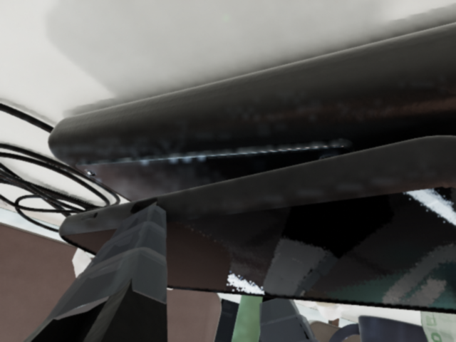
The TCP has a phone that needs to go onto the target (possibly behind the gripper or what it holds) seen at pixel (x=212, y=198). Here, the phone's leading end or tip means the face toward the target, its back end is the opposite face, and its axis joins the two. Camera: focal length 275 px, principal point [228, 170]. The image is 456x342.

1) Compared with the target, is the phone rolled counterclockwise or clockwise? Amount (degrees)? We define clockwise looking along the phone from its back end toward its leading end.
Counterclockwise, 10°
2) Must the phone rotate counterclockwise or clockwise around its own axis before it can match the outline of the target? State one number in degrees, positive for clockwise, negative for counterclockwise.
10
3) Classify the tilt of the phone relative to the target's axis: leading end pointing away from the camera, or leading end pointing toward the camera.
Away
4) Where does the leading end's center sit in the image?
[232, 240]
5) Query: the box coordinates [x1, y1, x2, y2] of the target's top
[71, 143, 373, 235]
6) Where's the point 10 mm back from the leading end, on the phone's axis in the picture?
[226, 264]
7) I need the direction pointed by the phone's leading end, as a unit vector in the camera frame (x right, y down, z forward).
[0.23, -0.79, 0.57]
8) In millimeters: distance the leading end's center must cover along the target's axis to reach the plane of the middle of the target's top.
15.0 mm
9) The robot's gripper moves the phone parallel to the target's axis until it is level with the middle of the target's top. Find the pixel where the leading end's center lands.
[240, 208]
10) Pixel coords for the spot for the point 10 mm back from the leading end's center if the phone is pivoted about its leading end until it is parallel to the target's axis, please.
[226, 264]
